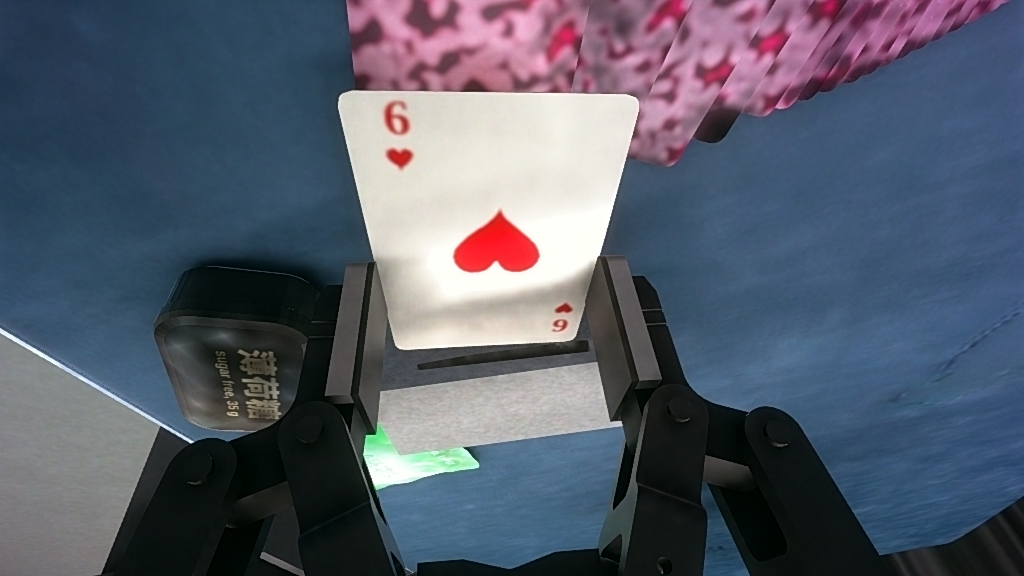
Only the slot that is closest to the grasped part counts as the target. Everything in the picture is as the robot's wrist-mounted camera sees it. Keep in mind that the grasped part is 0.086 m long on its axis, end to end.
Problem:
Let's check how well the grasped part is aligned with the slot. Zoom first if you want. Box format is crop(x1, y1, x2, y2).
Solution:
crop(290, 60, 760, 530)
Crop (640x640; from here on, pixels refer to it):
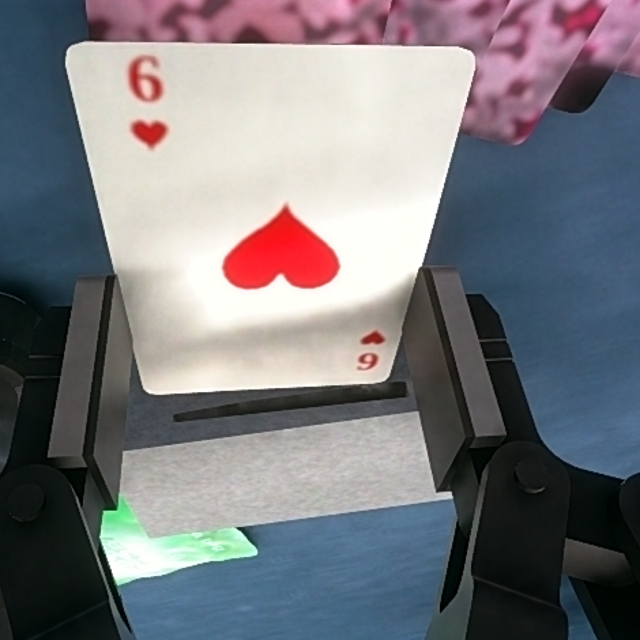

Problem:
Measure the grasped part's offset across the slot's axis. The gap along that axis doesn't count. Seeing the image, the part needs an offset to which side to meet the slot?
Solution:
The right

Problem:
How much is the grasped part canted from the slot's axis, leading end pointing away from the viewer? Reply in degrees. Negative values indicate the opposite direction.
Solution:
5

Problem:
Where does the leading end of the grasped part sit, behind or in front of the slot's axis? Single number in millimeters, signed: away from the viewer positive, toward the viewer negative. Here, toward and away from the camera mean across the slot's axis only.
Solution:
-6.1

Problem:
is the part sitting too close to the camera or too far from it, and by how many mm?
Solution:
too close to the camera, 6.1 mm

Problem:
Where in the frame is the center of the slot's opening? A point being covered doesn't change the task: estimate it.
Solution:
(289, 401)

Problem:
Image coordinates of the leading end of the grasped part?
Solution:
(268, 388)

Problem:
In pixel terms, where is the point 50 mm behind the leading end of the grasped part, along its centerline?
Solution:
(271, 236)

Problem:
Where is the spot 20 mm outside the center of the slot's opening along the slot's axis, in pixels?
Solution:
(279, 353)

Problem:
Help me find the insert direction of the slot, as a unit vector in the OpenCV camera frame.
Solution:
[0.11, 0.67, 0.74]

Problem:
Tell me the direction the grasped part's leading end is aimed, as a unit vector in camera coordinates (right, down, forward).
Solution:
[-0.05, 0.63, 0.78]

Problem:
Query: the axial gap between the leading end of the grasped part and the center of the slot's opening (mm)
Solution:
15.9 mm

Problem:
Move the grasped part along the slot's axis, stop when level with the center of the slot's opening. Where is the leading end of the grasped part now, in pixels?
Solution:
(277, 425)

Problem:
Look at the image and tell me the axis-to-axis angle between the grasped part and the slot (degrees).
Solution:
10°
